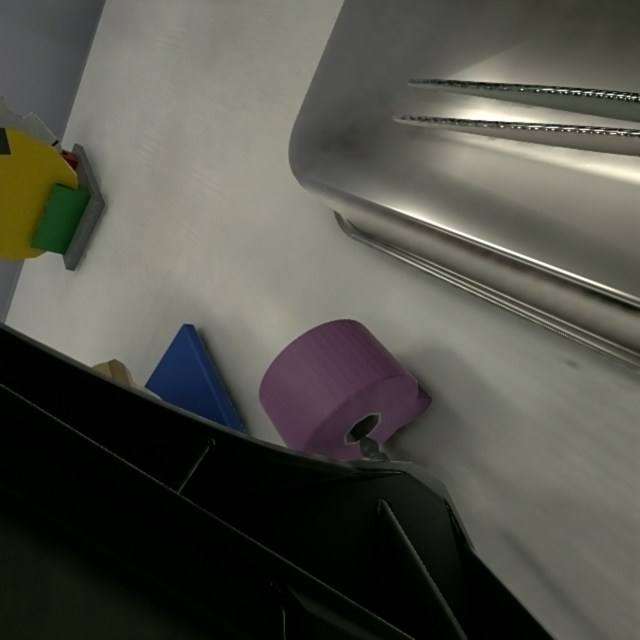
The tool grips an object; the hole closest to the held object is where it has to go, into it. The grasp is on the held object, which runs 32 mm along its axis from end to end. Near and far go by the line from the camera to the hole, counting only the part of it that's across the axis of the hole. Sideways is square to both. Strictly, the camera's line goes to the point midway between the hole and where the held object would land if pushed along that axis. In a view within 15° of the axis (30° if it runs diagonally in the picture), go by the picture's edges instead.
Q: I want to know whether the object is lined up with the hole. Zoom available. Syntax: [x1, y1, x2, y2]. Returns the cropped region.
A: [300, 360, 400, 460]
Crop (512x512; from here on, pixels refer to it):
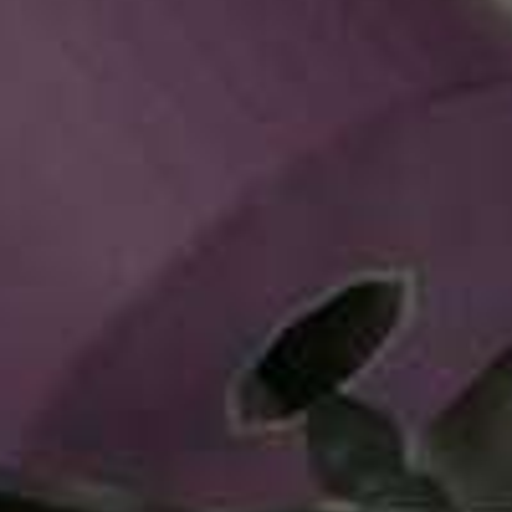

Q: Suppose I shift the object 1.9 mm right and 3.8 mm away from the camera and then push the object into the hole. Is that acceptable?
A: Yes. It's already straight, so go ahead.
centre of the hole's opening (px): [321, 352]
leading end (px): [318, 400]
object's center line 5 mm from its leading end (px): [367, 467]
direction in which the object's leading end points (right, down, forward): [-0.51, -0.61, 0.61]
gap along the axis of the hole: 3.8 mm
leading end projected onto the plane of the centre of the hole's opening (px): [282, 353]
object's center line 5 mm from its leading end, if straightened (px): [369, 466]
